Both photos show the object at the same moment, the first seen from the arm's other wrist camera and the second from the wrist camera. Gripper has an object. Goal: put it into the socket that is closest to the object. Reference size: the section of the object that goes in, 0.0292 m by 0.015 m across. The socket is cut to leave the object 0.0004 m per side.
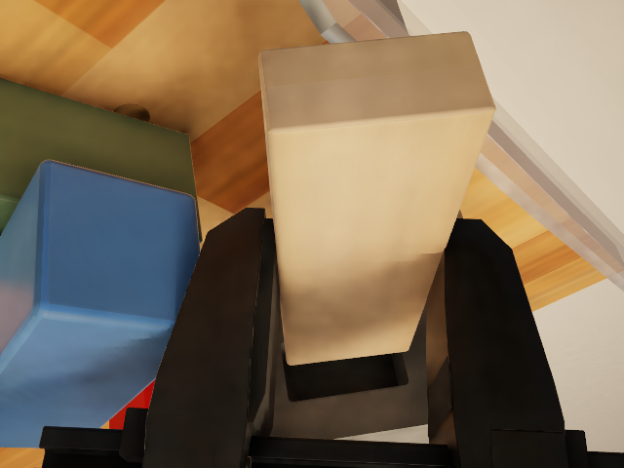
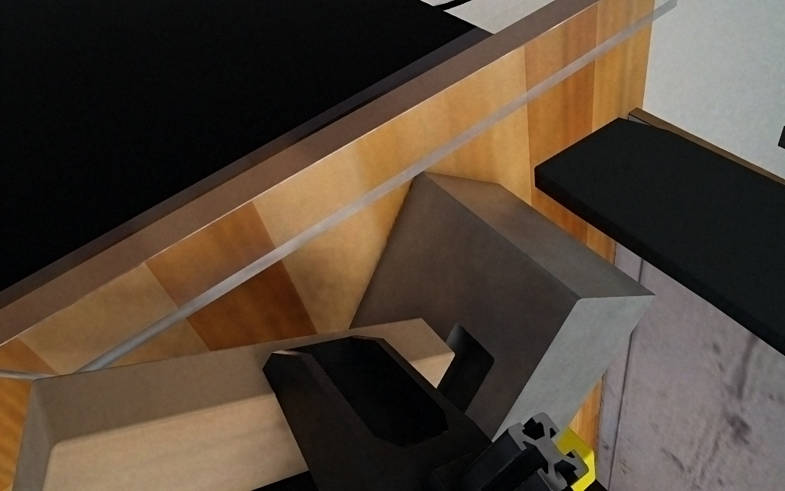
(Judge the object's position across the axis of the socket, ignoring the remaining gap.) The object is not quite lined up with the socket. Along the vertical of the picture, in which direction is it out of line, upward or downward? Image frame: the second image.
Upward
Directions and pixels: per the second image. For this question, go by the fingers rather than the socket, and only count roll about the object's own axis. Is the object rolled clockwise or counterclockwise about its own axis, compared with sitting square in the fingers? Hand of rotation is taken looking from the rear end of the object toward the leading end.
Counterclockwise
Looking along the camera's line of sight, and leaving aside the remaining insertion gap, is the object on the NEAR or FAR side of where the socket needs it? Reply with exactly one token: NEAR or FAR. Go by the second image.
FAR
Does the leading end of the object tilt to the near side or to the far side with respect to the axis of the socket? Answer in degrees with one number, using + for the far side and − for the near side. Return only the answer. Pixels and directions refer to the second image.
0
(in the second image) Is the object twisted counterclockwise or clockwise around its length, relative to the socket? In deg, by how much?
Clockwise, 2°
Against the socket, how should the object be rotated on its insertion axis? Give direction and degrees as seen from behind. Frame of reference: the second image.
Anticlockwise 2°
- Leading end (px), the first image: (344, 331)
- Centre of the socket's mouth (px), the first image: (343, 363)
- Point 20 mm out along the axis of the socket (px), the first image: (348, 328)
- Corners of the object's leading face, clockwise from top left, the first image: (280, 310), (398, 297), (409, 352), (286, 367)
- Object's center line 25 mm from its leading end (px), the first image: (348, 283)
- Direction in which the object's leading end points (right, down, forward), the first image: [0.00, 0.52, 0.86]
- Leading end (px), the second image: (416, 376)
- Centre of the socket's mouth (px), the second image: (451, 383)
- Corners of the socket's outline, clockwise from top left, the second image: (456, 321), (495, 359), (446, 445), (412, 404)
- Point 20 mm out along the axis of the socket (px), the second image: (396, 392)
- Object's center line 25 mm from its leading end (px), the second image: (341, 392)
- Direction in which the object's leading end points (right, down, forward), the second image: [0.73, 0.00, 0.68]
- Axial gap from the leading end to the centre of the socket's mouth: 10.1 mm
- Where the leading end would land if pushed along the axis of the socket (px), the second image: (442, 372)
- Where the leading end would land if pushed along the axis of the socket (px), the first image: (341, 348)
